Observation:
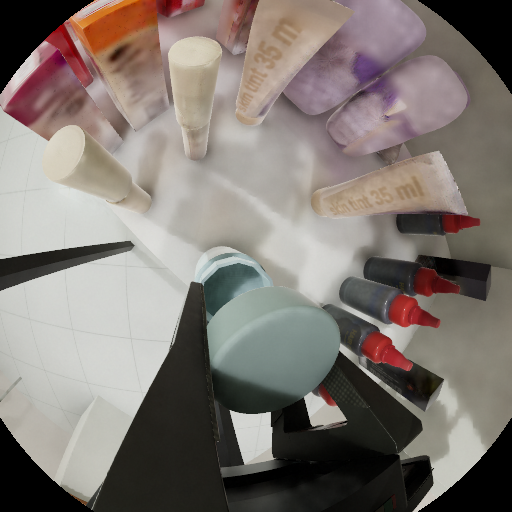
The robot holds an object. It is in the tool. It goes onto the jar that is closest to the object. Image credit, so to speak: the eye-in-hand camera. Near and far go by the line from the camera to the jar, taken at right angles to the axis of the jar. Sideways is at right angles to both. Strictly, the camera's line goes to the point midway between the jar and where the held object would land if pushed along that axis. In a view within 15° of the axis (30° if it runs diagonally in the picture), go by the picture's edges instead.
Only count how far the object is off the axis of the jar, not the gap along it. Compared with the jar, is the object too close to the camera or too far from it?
Too far
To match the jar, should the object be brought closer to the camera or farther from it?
Closer
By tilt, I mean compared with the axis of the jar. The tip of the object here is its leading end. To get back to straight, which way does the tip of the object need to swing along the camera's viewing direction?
Away from the camera
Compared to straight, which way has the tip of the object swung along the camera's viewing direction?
Toward the camera
